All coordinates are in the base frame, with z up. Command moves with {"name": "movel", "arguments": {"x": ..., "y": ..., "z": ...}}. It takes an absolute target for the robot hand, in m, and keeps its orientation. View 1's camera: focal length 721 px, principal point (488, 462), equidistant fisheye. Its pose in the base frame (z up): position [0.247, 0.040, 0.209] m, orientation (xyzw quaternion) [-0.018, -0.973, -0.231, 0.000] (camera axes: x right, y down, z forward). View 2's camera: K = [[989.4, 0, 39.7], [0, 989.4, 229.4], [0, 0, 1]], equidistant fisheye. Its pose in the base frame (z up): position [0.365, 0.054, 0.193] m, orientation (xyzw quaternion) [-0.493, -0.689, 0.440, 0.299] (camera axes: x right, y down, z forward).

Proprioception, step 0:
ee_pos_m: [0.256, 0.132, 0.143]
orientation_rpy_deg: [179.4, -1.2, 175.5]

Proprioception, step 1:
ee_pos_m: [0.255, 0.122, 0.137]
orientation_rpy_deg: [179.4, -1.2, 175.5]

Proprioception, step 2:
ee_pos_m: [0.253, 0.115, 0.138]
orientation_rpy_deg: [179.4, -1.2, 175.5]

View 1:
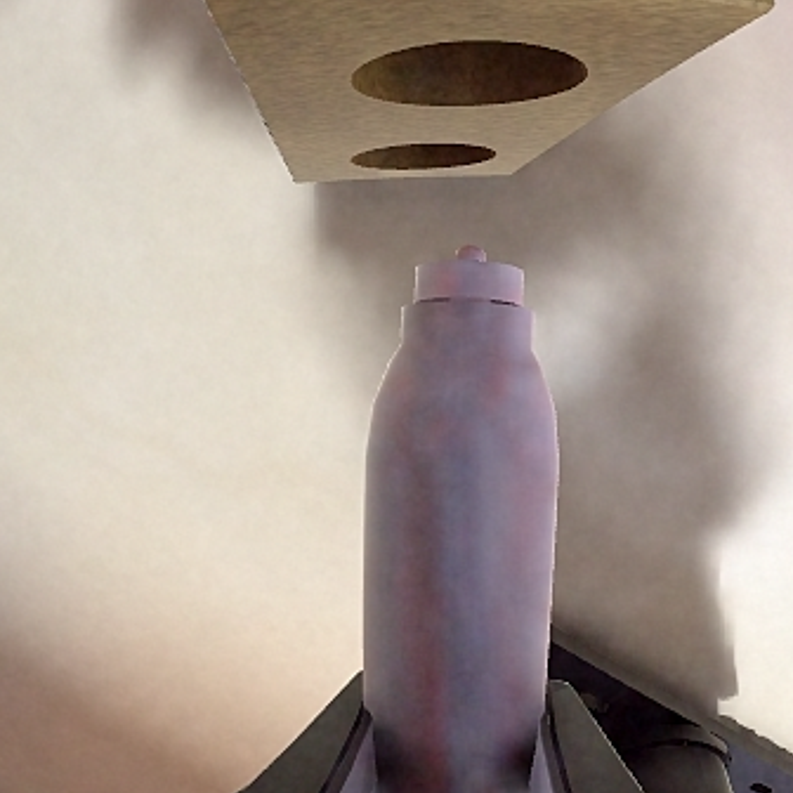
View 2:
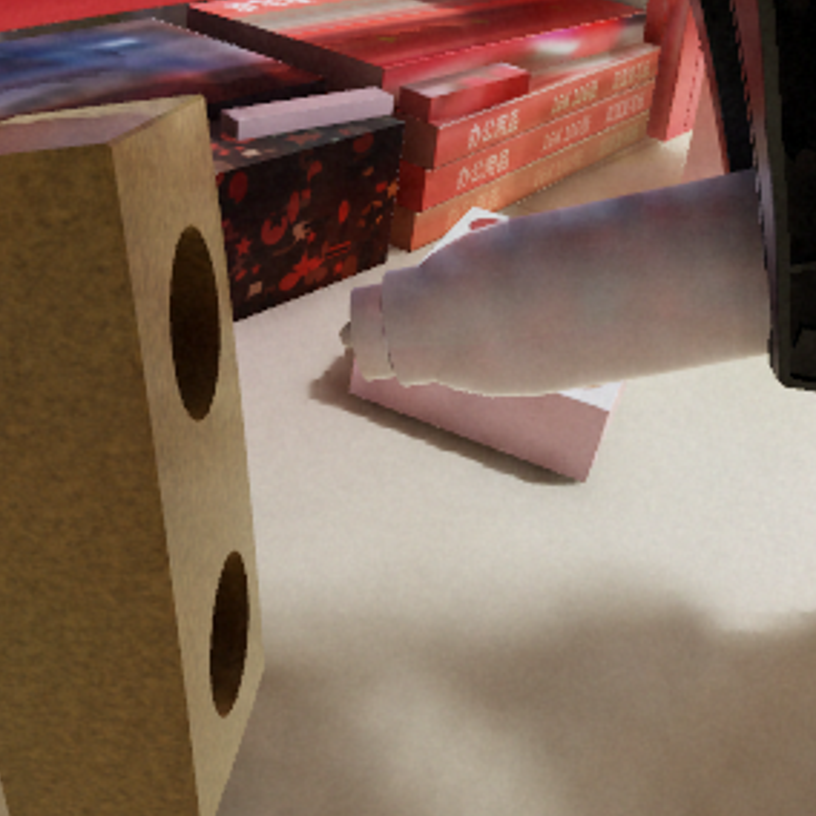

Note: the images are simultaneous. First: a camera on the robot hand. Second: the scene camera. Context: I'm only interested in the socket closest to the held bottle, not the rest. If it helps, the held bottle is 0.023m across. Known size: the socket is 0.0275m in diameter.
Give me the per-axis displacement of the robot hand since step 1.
[-0.002, -0.007, 0.001]
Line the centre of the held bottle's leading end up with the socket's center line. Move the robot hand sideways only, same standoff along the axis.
{"name": "movel", "arguments": {"x": 0.252, "y": 0.114, "z": 0.141}}
